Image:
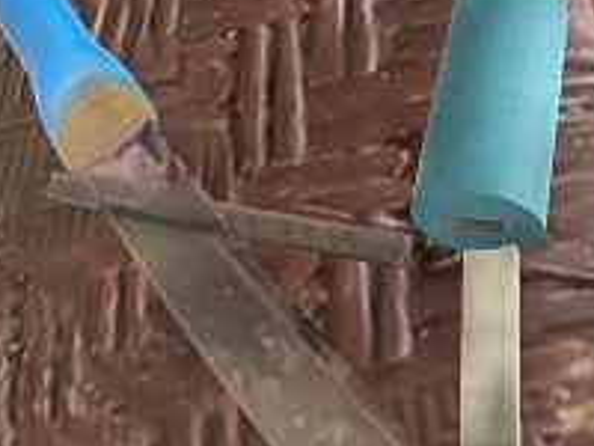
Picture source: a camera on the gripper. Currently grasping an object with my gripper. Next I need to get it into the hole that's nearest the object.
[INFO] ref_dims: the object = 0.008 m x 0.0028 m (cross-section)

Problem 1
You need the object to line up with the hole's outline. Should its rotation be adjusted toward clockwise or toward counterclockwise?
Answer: It should be adjusted toward clockwise.
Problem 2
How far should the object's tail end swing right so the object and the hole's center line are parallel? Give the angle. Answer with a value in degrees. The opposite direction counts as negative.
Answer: -7
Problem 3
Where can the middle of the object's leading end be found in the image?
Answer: (491, 250)
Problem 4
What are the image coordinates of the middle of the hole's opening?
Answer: (476, 224)
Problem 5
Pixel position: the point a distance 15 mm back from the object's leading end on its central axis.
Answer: (490, 344)
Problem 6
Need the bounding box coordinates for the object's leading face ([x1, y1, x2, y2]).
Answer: [463, 244, 518, 256]
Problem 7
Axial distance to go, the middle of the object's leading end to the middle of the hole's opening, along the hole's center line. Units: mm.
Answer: 3.1 mm
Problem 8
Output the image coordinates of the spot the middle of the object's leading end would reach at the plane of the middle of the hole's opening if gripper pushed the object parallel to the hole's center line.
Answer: (493, 232)
